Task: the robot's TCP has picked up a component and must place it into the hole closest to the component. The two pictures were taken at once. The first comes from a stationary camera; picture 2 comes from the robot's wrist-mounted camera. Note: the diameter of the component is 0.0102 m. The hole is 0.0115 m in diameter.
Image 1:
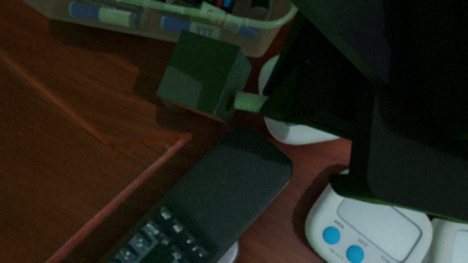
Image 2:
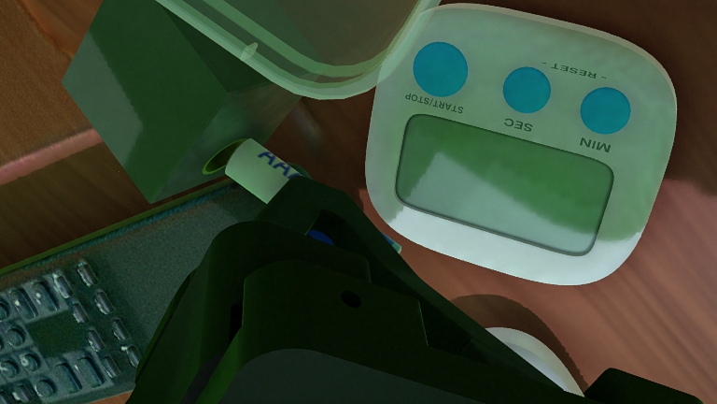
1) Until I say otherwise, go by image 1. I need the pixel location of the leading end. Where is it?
(235, 99)
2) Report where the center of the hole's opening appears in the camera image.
(229, 103)
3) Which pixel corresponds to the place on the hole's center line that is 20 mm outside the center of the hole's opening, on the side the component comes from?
(261, 114)
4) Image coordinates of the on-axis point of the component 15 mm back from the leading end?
(260, 103)
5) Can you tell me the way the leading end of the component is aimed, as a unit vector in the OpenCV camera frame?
[-0.98, -0.17, 0.06]
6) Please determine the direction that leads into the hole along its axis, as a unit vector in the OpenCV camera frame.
[-0.90, -0.34, 0.27]
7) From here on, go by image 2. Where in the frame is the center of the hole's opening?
(225, 156)
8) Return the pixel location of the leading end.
(237, 155)
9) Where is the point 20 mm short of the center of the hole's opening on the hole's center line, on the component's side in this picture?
(275, 222)
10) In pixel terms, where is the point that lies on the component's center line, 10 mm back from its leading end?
(270, 179)
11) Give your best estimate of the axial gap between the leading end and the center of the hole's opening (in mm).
2 mm
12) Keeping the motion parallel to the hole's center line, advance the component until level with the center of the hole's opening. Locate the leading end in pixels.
(232, 148)
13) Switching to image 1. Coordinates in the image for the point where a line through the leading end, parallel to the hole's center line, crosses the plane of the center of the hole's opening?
(231, 98)
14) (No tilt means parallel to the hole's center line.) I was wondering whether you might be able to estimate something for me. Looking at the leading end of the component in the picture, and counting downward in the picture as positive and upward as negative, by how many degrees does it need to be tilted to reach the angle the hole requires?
-10°
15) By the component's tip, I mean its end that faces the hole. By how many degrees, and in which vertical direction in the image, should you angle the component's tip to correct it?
10° up
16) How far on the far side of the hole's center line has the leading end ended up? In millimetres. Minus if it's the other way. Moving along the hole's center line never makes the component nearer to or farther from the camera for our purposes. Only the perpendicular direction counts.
1
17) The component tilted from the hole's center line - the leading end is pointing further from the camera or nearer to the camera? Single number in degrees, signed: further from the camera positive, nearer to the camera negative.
-13
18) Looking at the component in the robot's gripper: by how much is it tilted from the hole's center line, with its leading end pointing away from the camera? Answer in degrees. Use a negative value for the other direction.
-13
